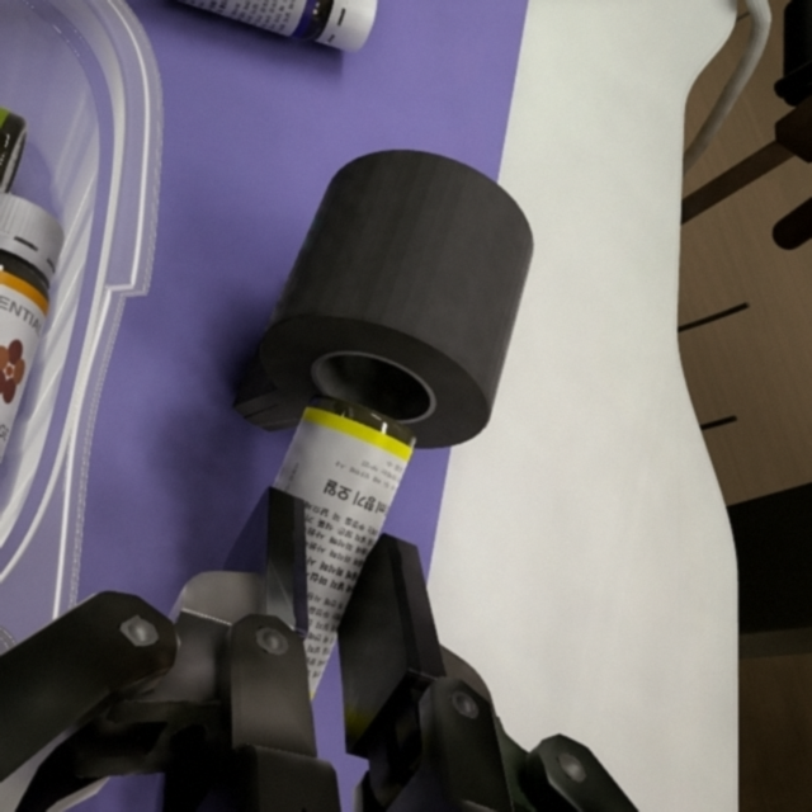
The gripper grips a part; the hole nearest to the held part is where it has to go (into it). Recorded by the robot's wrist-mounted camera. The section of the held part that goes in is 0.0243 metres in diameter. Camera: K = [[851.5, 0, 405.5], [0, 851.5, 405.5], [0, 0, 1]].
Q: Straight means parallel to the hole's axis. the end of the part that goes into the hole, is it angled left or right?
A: right
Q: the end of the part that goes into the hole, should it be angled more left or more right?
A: left
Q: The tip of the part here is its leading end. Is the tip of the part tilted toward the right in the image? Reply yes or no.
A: yes
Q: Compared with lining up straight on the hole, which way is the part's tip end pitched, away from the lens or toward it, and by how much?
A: Toward the lens, 20°
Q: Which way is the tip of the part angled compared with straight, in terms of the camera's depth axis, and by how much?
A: Toward the camera, 20°
